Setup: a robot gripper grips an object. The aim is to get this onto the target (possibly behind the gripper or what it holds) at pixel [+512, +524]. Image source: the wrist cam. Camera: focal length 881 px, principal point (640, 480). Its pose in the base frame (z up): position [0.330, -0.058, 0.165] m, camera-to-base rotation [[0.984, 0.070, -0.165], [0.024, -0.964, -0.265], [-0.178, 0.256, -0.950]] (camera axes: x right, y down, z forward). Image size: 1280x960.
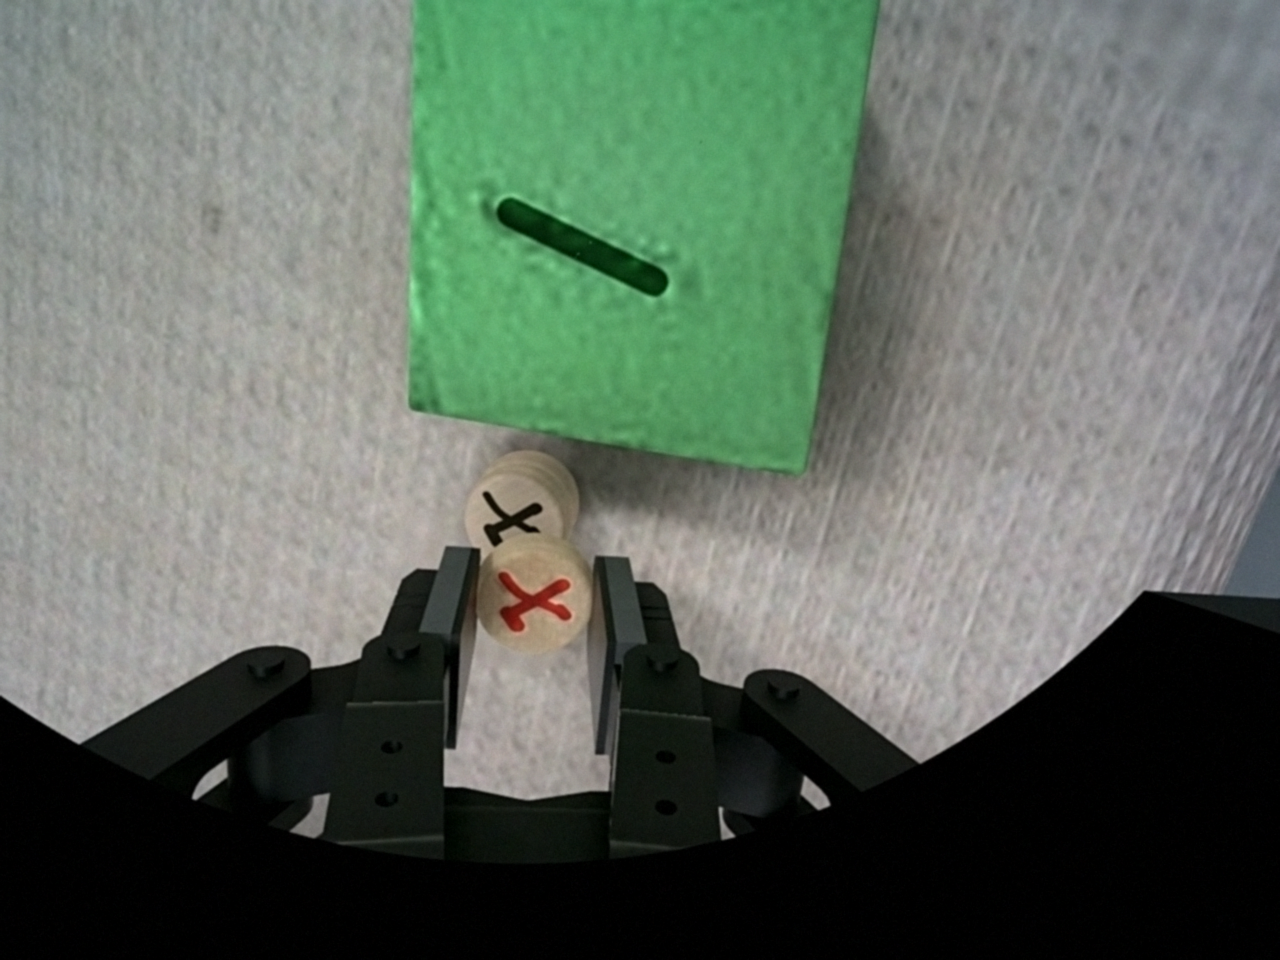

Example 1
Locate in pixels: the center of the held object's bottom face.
(535, 582)
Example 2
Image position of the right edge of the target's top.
(563, 527)
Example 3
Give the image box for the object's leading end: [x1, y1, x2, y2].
[478, 530, 592, 632]
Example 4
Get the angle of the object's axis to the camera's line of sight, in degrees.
25.8°
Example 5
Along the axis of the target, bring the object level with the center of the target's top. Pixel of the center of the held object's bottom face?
(553, 559)
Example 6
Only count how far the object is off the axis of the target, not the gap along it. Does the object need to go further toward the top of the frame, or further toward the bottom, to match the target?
Further toward the top
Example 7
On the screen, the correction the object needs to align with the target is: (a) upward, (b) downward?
(a) upward
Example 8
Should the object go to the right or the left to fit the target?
It should go to the left.
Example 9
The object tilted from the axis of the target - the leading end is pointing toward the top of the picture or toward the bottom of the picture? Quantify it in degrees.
Up, 4.1°
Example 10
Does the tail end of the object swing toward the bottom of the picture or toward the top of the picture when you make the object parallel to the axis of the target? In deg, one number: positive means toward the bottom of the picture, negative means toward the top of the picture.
-4.1
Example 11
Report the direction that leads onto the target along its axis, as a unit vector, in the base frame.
[0.00, 0.00, -1.00]
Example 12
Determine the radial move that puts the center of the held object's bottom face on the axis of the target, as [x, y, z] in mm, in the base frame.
[-9.5, 7.6, 0.0]
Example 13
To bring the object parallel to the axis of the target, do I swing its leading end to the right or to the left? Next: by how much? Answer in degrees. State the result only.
Right, 15.2°
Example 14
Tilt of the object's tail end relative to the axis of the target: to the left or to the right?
Right
